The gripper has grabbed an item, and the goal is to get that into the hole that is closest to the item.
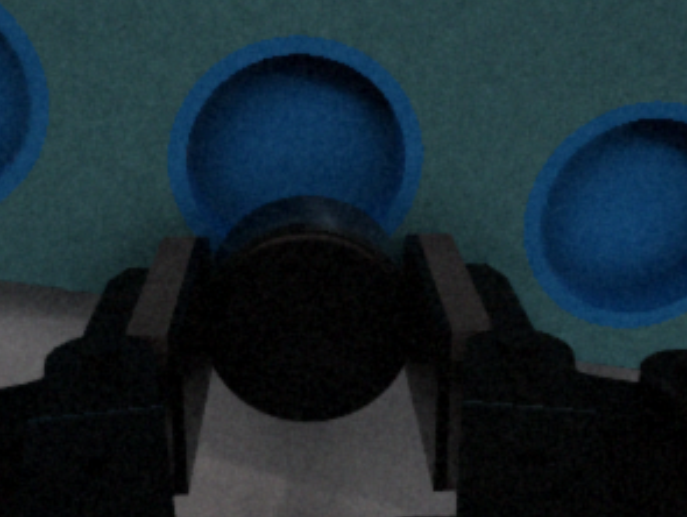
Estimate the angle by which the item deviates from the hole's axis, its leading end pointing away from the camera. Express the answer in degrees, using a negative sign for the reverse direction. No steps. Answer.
6
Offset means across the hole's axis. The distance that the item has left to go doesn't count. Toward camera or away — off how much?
19 mm away from the camera.
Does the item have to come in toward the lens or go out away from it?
in
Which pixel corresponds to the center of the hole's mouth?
(296, 162)
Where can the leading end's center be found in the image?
(307, 289)
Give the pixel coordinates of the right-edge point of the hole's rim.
(404, 141)
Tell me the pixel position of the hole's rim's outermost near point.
(276, 56)
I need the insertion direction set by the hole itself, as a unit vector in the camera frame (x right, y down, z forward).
[-0.09, -0.34, 0.94]
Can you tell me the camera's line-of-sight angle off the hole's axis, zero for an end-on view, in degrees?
19
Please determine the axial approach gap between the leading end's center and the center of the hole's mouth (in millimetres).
4
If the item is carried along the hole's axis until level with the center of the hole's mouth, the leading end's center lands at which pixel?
(305, 278)
